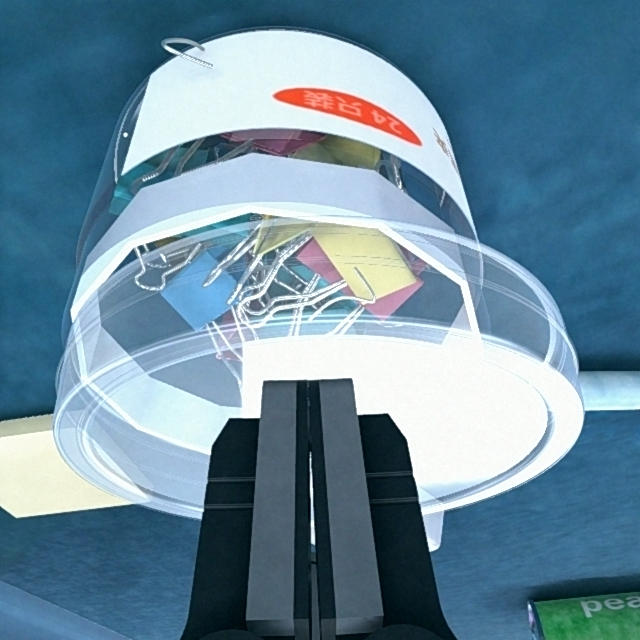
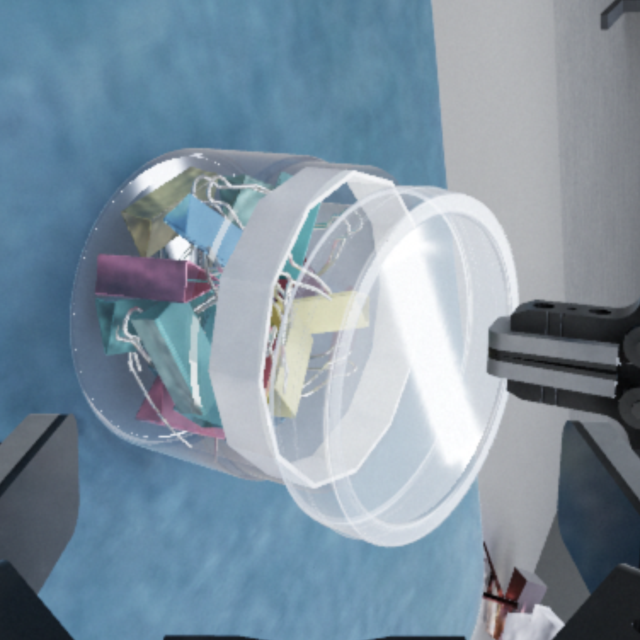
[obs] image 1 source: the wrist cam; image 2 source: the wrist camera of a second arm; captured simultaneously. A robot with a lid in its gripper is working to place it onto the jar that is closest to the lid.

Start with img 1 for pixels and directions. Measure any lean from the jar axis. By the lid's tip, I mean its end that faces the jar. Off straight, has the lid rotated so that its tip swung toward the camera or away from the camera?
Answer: Toward the camera

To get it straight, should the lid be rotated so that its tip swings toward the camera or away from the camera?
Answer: Away from the camera

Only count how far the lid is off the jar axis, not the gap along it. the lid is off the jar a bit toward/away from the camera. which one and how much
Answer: toward, 6.3 mm

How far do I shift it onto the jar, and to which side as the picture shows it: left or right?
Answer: 8.3 mm to the left

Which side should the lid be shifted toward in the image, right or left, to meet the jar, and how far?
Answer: Left, 8.3 mm
